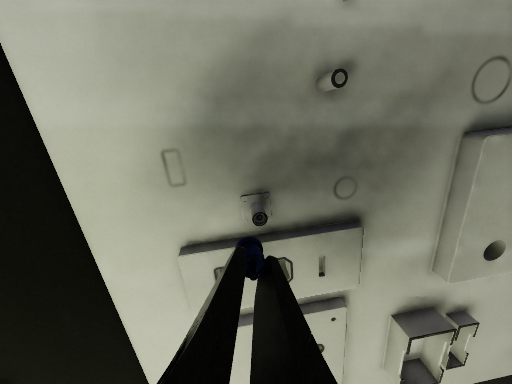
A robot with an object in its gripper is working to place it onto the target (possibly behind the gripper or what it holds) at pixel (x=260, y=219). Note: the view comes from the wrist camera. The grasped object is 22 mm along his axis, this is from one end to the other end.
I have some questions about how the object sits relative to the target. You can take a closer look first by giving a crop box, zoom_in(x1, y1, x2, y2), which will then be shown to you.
zoom_in(190, 170, 300, 280)
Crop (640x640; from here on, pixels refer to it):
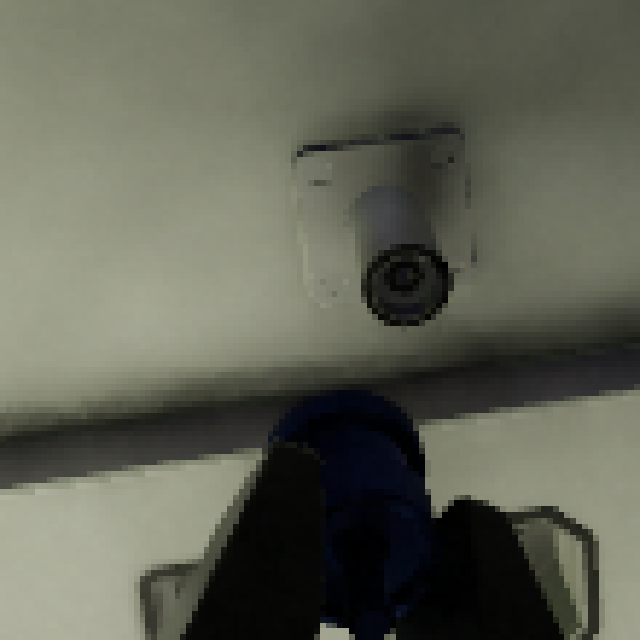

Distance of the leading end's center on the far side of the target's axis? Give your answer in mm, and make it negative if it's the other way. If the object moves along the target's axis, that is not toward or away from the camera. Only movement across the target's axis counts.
11.5

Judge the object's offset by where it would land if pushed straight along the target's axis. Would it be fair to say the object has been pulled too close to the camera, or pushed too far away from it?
pushed

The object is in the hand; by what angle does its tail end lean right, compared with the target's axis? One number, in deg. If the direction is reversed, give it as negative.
1

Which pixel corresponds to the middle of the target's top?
[407, 288]

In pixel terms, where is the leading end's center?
[342, 456]

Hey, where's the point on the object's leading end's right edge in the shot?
[419, 437]

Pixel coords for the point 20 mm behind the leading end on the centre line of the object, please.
[369, 609]

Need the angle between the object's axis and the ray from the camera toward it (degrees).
34°

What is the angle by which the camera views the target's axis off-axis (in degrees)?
28°

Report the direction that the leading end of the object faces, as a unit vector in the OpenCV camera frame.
[-0.13, -0.33, 0.94]

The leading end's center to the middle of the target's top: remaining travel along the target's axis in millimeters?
6.8 mm

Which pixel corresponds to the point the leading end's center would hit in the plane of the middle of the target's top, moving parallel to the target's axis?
[335, 415]

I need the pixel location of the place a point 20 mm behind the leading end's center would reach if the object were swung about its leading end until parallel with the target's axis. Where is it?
[366, 610]
